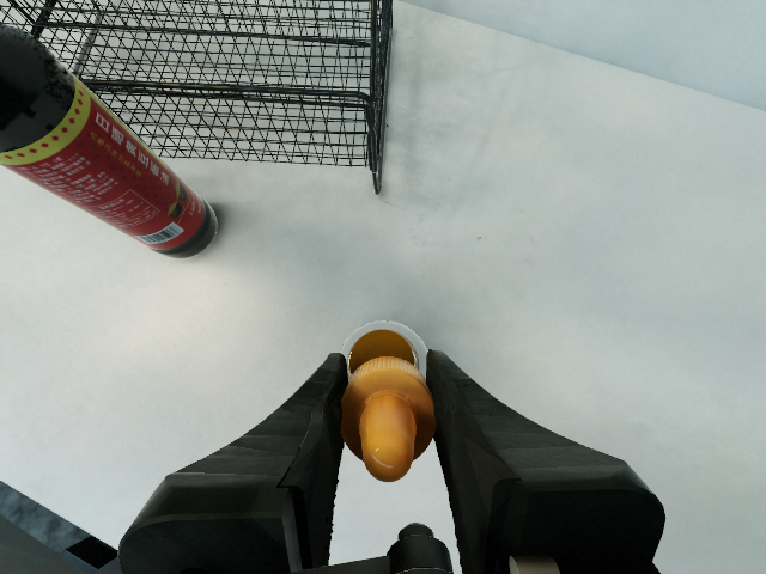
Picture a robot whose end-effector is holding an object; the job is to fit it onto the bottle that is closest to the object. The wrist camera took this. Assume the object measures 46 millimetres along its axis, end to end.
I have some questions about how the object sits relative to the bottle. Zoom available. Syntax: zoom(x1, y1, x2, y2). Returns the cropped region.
zoom(300, 270, 520, 490)
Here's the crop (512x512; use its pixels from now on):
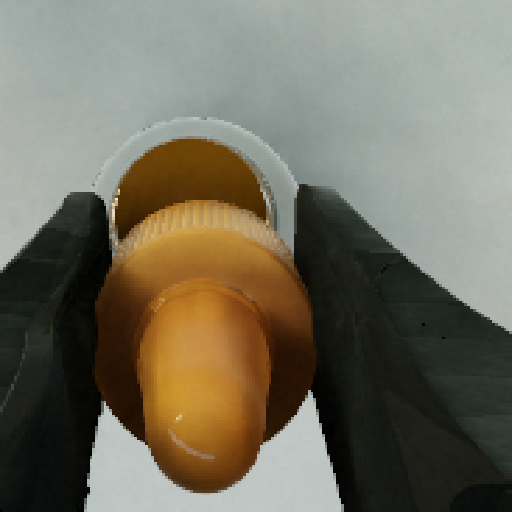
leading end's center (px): (203, 300)
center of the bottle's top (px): (190, 213)
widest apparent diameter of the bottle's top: 156 px
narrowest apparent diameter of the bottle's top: 150 px
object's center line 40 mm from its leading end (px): (204, 421)
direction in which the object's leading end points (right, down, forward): [0.01, 0.04, 1.00]
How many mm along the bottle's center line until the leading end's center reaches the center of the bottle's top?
Hard to tell when looking along the axis: about 1 to 15 mm. A look from the side would settle it.
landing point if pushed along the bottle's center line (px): (203, 298)
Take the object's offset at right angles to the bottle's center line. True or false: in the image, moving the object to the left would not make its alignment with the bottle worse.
True
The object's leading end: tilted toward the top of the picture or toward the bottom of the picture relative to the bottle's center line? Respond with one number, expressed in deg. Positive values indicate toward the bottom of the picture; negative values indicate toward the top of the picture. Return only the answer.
-14
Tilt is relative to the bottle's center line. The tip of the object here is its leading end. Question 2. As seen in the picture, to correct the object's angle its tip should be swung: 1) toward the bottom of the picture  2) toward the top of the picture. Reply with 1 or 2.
1
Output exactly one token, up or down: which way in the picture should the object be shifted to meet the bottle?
up
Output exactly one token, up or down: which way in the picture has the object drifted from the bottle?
down
